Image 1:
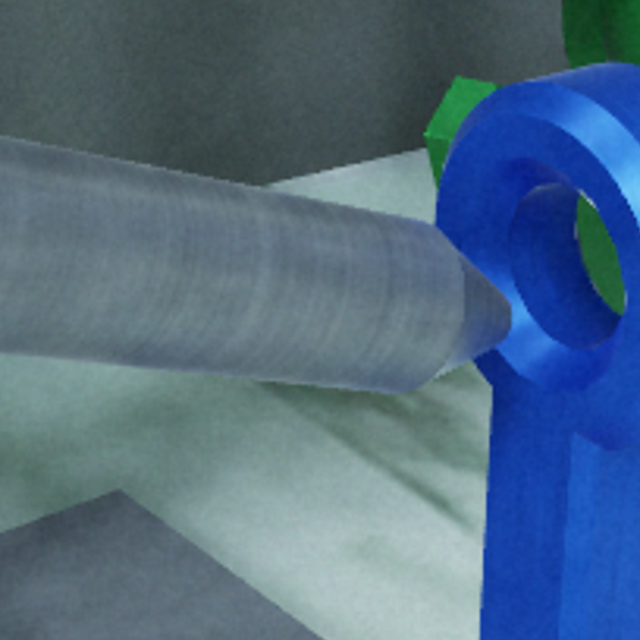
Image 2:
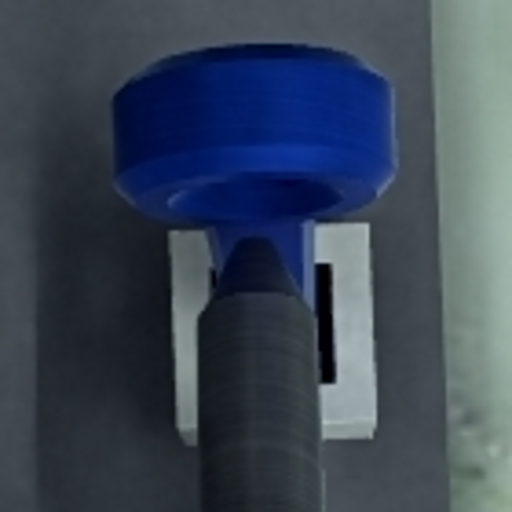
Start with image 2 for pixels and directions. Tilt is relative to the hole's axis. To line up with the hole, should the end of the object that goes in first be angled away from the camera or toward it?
toward
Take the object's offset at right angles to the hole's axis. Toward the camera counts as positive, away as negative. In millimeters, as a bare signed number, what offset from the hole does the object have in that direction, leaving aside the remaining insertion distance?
-2.5
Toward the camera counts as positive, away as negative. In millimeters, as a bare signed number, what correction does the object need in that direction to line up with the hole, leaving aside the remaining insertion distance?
2.5
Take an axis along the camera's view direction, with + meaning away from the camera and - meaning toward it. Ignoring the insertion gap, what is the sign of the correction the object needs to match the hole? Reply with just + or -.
-
